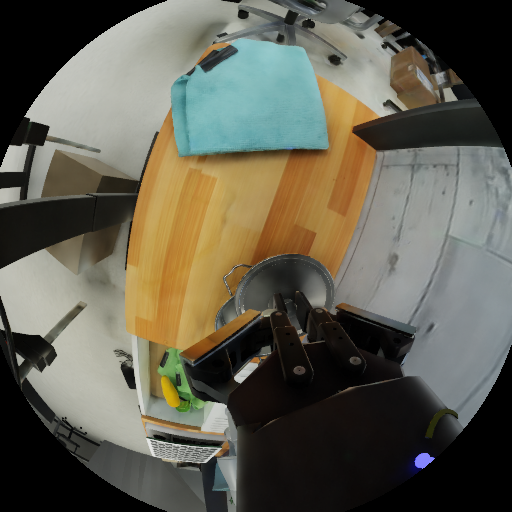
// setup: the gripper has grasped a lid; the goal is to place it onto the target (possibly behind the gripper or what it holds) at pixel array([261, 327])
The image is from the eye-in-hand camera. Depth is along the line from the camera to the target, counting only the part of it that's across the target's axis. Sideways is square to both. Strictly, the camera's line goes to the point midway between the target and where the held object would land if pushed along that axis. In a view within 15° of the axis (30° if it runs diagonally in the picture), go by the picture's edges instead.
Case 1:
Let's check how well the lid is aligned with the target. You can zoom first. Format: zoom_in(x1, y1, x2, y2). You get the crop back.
zoom_in(140, 160, 370, 390)
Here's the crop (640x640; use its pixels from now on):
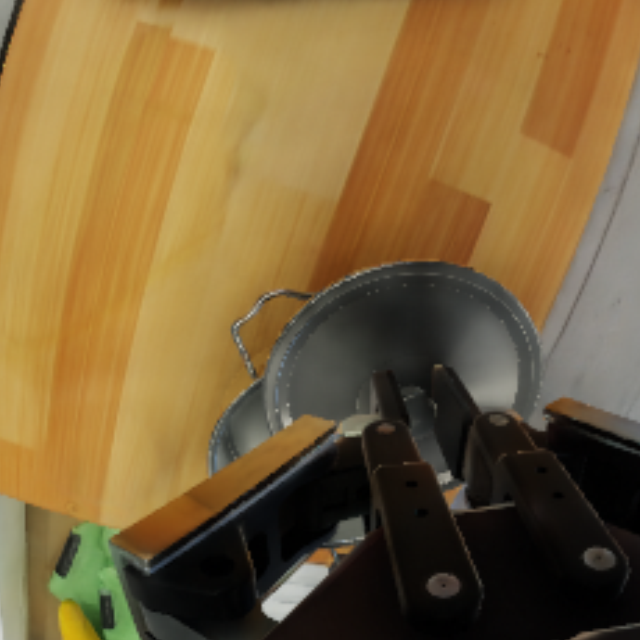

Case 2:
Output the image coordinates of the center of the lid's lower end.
(407,394)

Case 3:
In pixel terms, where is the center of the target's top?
(337,465)

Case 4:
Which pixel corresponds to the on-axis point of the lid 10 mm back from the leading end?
(412,410)

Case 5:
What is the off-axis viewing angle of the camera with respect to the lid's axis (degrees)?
35

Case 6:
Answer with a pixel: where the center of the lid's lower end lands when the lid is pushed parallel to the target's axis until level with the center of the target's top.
(400,383)

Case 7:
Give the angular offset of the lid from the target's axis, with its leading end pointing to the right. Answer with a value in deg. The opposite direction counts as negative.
8

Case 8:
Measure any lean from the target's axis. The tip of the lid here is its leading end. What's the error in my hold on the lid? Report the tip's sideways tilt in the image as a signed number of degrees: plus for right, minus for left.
8°

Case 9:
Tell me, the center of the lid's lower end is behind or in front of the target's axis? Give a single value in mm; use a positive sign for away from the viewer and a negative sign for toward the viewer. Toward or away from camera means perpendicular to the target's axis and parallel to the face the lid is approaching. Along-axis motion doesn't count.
-24

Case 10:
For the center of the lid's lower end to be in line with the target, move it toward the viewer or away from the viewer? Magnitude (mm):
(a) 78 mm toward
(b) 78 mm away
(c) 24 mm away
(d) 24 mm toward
c
